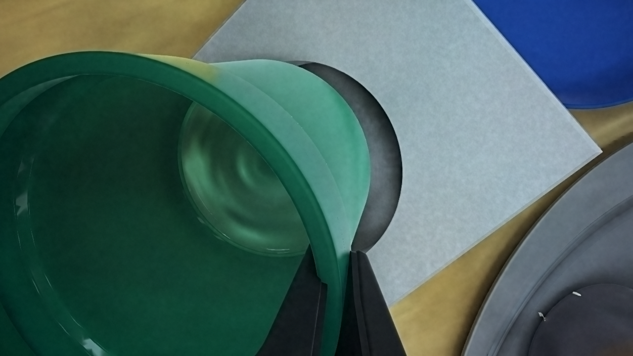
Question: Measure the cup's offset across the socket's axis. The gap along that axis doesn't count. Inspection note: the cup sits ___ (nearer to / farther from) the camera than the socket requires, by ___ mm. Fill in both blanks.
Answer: Farther from, 5 mm

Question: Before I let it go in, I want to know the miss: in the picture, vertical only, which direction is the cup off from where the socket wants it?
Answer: Up

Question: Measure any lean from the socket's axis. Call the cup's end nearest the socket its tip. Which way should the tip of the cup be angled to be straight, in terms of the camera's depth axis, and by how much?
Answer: Toward the camera, 2°

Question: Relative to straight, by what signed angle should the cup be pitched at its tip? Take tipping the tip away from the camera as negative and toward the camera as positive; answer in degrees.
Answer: +2°

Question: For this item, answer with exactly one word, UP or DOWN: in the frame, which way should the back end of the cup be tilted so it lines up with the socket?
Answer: UP

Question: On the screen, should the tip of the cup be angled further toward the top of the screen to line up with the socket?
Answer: No
